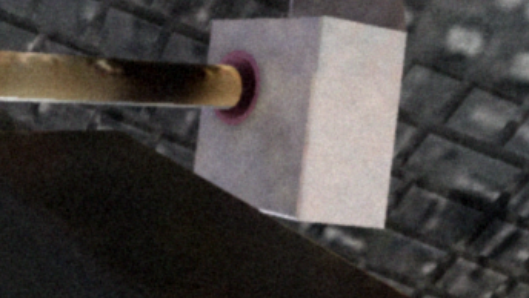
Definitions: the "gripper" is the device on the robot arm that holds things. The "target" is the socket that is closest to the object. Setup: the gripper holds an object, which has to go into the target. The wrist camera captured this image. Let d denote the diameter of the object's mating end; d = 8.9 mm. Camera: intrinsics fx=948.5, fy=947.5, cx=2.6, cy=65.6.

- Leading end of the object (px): [227, 87]
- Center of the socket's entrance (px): [234, 87]
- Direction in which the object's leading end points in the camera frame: [0.87, 0.05, 0.48]
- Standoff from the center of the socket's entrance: 4.1 mm
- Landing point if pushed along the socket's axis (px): [243, 89]
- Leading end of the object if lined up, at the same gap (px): [219, 84]

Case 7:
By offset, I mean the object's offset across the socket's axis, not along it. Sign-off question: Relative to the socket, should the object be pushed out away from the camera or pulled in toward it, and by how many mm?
Out away from the camera, 2.9 mm

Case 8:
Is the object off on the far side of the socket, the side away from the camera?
No

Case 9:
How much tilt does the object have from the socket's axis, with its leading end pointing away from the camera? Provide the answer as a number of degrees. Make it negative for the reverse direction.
+5

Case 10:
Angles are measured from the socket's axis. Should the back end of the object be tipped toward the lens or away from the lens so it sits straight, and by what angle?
Away from the lens, 5°
